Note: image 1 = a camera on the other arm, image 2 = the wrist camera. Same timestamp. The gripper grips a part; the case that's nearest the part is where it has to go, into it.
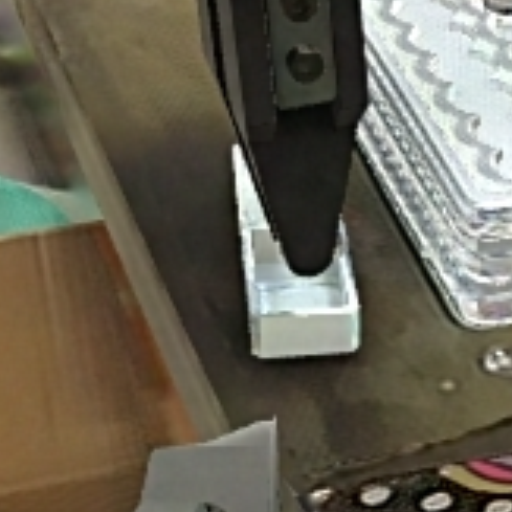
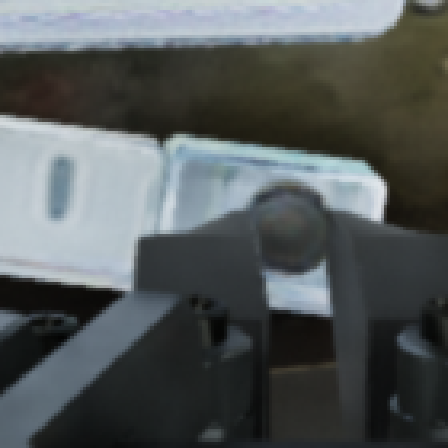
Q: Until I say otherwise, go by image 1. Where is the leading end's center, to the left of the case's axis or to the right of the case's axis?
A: Right

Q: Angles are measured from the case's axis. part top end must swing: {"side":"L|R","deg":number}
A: {"side":"R","deg":6}

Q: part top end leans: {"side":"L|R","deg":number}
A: {"side":"L","deg":6}

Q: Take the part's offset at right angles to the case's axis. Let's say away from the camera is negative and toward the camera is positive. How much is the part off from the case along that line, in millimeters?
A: +1 mm

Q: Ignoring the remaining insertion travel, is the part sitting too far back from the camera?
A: No.
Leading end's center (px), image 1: (311, 256)
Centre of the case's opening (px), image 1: (298, 267)
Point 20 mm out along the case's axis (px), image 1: (296, 169)
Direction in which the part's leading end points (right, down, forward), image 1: [0.11, 0.91, 0.39]
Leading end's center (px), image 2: (286, 223)
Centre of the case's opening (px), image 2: (270, 234)
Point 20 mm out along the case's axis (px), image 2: (302, 278)
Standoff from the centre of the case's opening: 3 mm
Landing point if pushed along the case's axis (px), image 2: (282, 217)
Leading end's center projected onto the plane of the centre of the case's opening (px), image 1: (312, 270)
